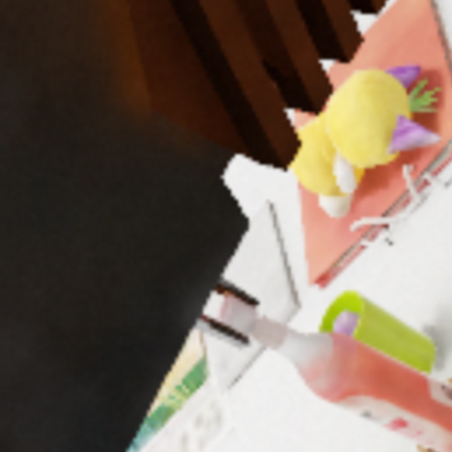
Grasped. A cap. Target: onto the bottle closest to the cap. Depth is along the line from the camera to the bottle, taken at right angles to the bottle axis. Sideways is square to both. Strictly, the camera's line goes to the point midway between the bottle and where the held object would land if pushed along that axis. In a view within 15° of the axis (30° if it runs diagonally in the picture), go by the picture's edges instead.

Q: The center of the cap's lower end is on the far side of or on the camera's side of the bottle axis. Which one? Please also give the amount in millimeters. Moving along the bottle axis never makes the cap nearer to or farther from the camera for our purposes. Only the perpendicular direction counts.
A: Unclear from this view: somewhere between 7.0 mm to the camera's side and 20.0 mm to the far side. I'd look again from closer, or from another side.
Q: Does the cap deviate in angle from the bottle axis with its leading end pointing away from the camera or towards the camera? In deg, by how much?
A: Towards, 3°
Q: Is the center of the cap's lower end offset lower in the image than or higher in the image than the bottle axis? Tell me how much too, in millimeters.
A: Can't tell exactly from this view: somewhere between 1.0 mm higher and 12.0 mm lower. A closer look or another angle would help.
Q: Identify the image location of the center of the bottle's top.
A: (260, 327)
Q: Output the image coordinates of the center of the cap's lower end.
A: (248, 323)
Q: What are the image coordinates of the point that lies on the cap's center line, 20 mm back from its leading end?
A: (226, 312)
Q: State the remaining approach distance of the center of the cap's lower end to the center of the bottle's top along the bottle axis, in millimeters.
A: Can't tell exactly at this size: about 0 to 88 mm. A closer look would settle it.
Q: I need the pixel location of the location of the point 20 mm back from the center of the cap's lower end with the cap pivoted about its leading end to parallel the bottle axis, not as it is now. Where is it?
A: (227, 311)
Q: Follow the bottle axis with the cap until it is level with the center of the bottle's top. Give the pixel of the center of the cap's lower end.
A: (258, 328)
